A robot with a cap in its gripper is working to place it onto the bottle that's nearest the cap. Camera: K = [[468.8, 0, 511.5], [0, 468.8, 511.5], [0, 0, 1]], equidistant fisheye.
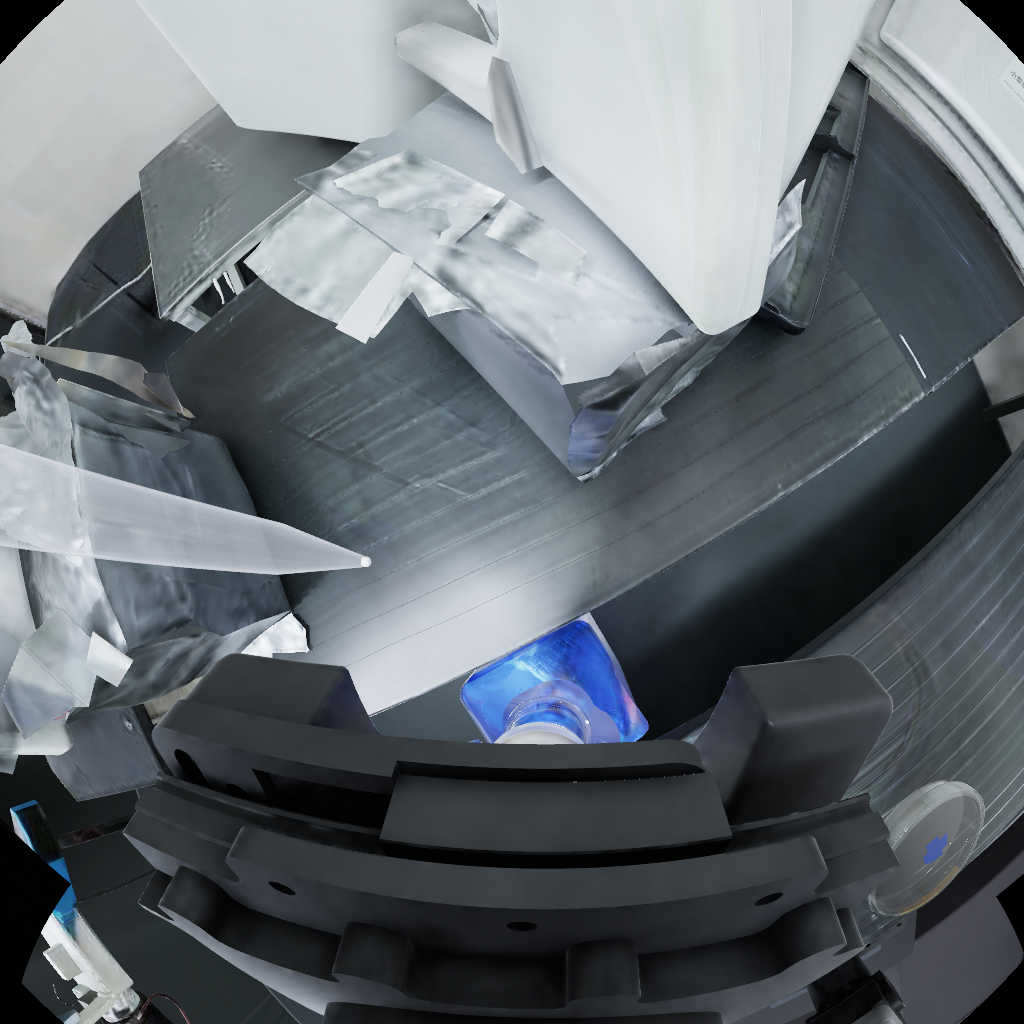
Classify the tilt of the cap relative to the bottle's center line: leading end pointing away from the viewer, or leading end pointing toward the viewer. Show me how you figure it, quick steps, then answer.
If it were straight, the cap would be seen about 28° from end-on
It's seen about 11° from end-on
Its back end leans 28 - 11 = 17° toward the viewer, so its leading end points away from the viewer
Final answer: Away
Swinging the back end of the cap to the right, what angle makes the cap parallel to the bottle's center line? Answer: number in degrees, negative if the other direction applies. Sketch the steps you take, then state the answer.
Leading end at [538, 775]
10 mm back along its center line: [538, 780]
If it were straight, that would be at [536, 787]
The difference has a component of 0.9 px to the right
At about 2.92 px/mm, that's 0.9 / 2.92 = 0.3 mm
Its back end leans asin(0.3 / 10) = 2° that way, so its leading end points to the left
Final answer: -2
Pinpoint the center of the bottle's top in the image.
[541, 758]
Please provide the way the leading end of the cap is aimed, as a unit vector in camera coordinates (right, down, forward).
[0.05, 0.36, 0.93]
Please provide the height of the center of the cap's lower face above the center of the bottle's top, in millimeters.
14.3 mm
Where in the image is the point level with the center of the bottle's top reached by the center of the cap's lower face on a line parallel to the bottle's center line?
[541, 759]
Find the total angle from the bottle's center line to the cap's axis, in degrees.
17°
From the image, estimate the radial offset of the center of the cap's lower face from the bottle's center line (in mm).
0.3 mm
